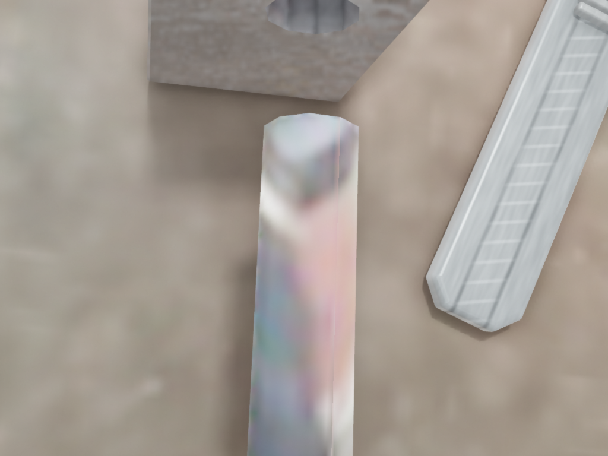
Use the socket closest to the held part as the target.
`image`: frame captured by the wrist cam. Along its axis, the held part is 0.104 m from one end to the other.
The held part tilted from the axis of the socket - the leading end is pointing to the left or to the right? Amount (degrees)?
0 degrees
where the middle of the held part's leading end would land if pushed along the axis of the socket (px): (316, 4)
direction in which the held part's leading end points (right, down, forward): [0.04, -0.97, 0.23]
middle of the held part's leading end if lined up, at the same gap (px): (308, 137)
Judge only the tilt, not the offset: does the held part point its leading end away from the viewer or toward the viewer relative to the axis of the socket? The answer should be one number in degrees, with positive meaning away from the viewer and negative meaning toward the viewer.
5
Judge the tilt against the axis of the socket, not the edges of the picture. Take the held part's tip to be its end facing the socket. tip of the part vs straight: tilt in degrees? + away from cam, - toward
+5°
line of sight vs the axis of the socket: 65 degrees
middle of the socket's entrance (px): (312, 14)
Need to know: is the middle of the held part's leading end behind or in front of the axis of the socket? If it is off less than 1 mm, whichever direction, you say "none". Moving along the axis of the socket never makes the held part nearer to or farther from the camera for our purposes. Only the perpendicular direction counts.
in front
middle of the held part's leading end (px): (311, 131)
